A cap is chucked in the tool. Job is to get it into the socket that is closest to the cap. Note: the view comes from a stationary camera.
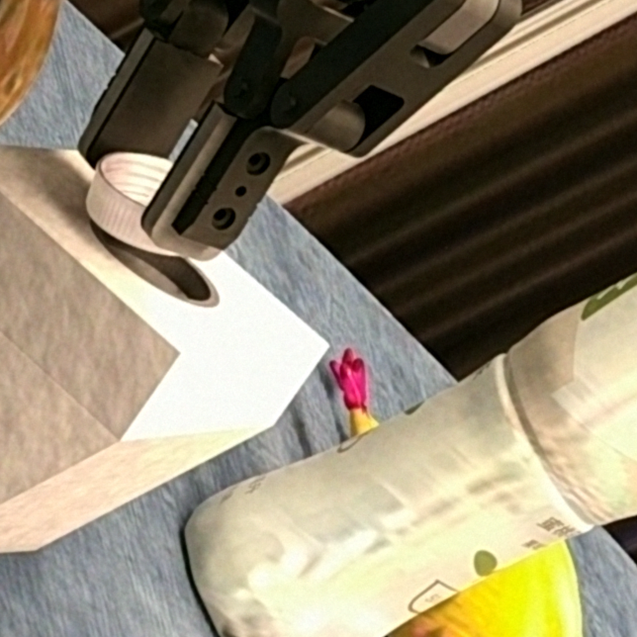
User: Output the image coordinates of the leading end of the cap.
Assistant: (146, 224)
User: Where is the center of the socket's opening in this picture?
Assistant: (155, 260)
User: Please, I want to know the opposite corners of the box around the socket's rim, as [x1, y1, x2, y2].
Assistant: [99, 220, 210, 301]
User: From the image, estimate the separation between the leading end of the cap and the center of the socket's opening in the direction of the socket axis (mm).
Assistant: 6.6 mm
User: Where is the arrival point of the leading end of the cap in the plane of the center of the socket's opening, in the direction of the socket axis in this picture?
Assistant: (131, 245)
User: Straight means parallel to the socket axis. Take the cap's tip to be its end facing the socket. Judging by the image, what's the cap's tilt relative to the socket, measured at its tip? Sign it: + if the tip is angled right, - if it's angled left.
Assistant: 13°
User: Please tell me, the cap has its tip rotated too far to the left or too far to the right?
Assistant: Too far to the right.
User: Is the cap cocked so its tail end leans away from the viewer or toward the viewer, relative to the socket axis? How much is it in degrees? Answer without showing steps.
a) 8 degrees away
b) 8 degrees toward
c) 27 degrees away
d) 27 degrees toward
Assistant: b
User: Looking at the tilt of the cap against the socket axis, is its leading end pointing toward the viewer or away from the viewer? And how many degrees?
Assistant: away, 8 degrees
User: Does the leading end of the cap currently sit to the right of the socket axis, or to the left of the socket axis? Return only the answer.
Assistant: left
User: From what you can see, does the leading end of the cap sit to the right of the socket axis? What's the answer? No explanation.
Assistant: no
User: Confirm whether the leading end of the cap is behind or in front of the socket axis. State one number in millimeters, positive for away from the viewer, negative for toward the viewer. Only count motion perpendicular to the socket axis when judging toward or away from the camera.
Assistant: -0.7
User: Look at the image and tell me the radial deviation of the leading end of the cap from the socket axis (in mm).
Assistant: 7.0 mm
